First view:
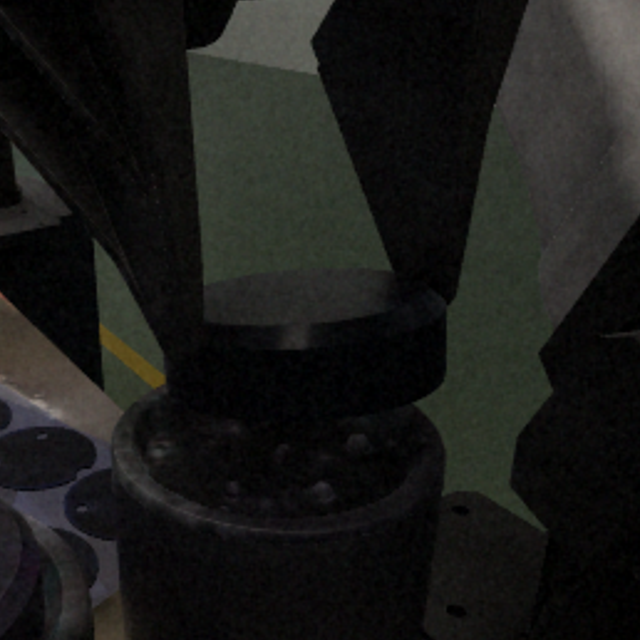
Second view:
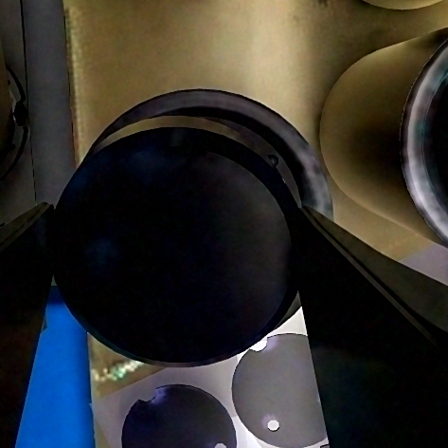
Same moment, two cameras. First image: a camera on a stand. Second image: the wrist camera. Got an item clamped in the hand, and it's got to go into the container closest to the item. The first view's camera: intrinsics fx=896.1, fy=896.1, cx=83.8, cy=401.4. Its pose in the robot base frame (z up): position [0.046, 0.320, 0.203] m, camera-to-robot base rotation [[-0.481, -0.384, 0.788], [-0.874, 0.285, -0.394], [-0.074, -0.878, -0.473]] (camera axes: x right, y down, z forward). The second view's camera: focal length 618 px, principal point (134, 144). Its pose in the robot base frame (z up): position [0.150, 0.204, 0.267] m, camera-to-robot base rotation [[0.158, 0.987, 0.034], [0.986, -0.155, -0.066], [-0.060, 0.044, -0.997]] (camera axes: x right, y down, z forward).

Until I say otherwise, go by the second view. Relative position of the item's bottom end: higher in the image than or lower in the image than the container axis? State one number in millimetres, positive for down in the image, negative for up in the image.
0.0
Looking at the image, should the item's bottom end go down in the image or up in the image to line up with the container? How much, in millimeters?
0.0 mm
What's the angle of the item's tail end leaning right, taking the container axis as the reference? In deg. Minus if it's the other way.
-0.8
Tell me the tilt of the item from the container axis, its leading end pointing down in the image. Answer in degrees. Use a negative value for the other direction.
-10.0
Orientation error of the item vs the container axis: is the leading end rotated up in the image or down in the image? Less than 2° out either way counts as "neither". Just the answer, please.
up
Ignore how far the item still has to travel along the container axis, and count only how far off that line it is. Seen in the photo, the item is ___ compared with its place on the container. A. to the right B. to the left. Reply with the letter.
B
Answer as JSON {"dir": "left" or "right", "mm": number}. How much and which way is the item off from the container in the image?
{"dir": "left", "mm": 6.5}
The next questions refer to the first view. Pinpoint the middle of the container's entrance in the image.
(272, 433)
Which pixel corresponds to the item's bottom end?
(300, 374)
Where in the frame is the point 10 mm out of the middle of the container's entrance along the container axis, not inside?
(273, 393)
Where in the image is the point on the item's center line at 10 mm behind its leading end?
(298, 329)
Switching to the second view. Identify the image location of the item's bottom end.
(176, 230)
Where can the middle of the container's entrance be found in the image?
(199, 222)
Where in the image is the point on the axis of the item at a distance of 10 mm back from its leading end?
(175, 245)
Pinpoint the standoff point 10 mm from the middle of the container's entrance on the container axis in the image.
(201, 228)
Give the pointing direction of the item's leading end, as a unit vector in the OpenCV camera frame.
[0.07, -0.22, 0.97]
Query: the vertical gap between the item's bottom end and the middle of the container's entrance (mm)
13.1
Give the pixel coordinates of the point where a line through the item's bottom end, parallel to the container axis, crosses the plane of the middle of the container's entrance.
(175, 221)
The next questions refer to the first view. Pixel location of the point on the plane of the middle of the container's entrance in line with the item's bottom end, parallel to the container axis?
(298, 426)
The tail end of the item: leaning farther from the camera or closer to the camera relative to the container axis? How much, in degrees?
8.9° farther
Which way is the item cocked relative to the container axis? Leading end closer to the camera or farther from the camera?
closer
